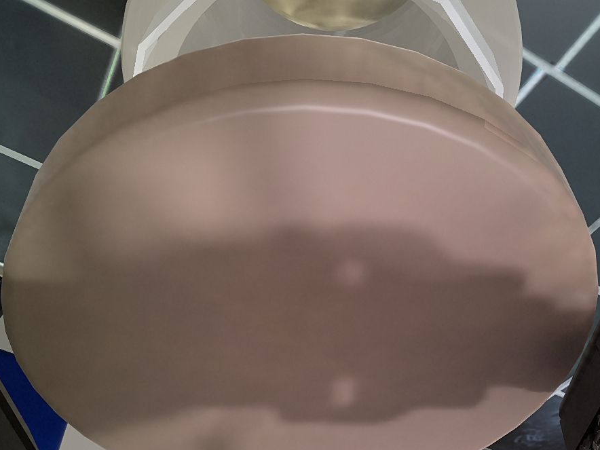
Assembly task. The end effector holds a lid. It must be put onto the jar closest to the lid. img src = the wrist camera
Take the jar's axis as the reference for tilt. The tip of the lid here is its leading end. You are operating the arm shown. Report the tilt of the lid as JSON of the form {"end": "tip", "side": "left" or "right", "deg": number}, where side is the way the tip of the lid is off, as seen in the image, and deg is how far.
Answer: {"end": "tip", "side": "left", "deg": 5}
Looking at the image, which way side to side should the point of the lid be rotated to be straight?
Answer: Right
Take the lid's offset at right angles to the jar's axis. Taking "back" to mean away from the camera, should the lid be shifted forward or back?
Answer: forward
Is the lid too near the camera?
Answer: No
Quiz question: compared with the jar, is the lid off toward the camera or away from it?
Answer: Away from it
